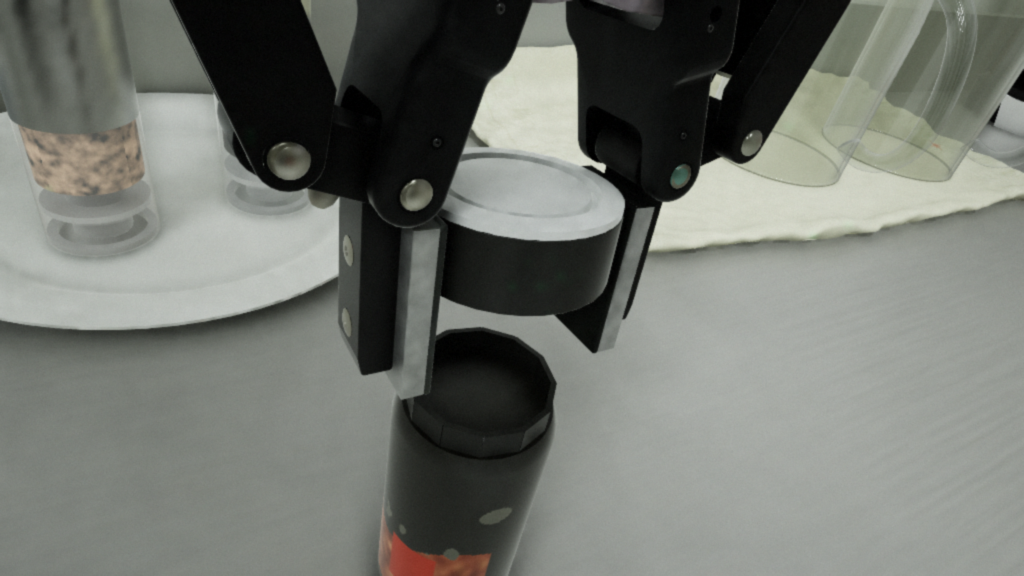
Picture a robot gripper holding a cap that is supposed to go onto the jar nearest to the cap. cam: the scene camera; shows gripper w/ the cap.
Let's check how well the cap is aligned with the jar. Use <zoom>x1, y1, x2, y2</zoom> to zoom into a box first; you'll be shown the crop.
<zoom>320, 150, 690, 520</zoom>
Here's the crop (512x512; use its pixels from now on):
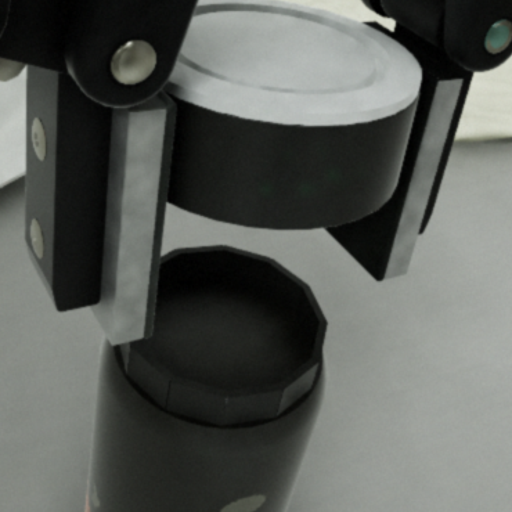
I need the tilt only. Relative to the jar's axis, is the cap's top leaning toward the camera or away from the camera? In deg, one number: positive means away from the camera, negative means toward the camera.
6
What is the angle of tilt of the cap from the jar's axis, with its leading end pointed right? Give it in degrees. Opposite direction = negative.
3
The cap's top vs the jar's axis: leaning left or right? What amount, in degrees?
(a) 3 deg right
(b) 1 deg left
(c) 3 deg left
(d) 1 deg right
c
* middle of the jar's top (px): [225, 313]
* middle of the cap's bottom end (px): [258, 152]
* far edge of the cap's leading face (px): [270, 97]
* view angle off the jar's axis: 45 deg
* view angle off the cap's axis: 62 deg
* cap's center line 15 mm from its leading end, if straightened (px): [276, 63]
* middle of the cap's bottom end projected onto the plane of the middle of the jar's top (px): [223, 315]
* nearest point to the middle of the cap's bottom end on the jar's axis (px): [260, 151]
